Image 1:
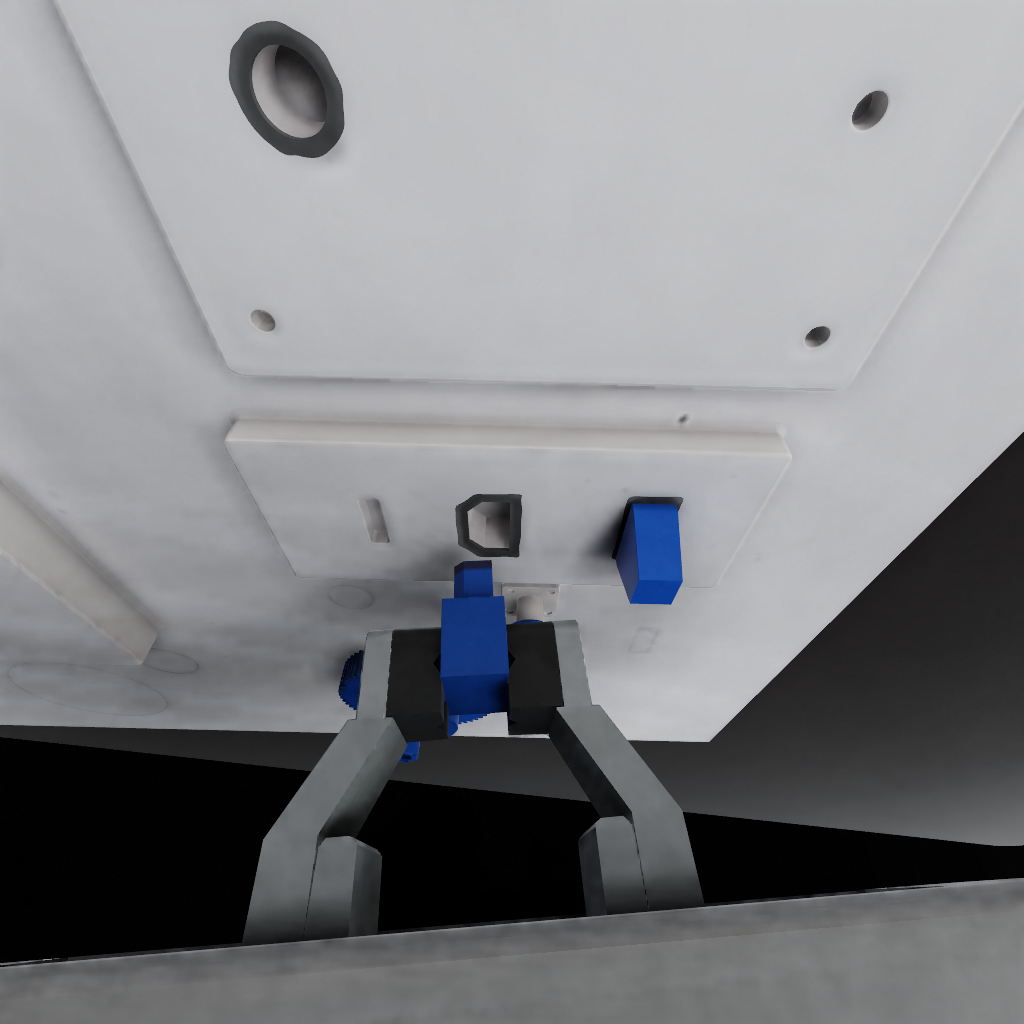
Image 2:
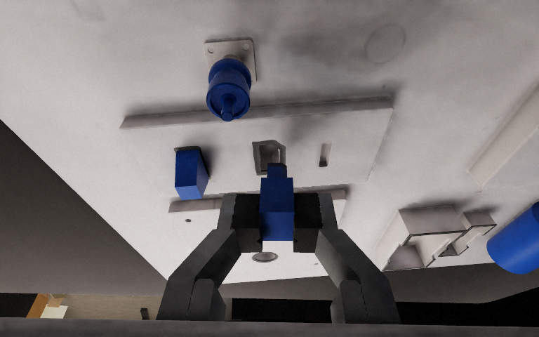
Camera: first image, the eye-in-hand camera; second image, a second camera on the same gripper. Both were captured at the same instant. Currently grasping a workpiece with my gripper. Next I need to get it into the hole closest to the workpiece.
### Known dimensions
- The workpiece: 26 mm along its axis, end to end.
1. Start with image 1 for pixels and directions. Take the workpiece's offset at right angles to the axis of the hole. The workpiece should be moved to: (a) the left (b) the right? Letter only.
b
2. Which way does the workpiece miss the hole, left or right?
left
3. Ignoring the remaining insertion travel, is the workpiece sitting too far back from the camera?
Yes.
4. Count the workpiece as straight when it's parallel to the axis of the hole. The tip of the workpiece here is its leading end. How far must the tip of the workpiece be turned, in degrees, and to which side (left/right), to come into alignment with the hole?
5 degrees, right
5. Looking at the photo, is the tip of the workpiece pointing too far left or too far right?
It's pointing too far left.
